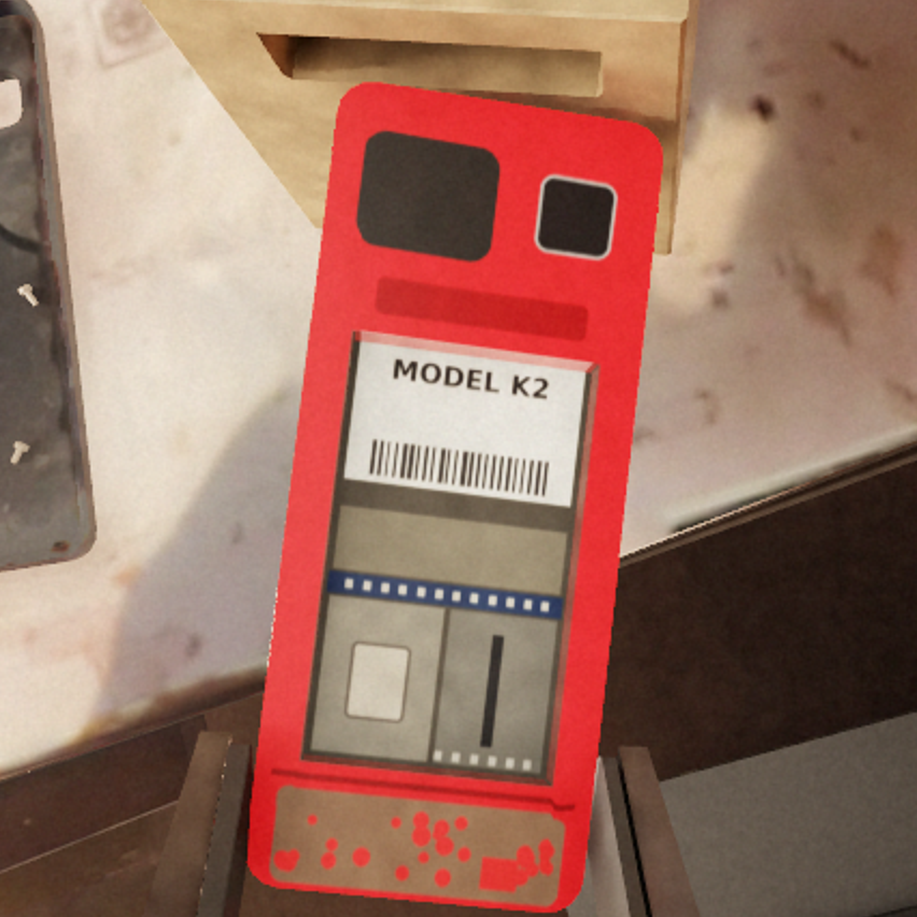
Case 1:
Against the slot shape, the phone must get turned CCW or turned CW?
CCW
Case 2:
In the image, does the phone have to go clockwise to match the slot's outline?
No.
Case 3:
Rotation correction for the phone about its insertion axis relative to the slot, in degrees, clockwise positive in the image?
-13.7
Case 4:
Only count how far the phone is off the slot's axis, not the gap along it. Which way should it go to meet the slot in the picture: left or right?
Left
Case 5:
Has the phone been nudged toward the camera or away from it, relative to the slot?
Away from it
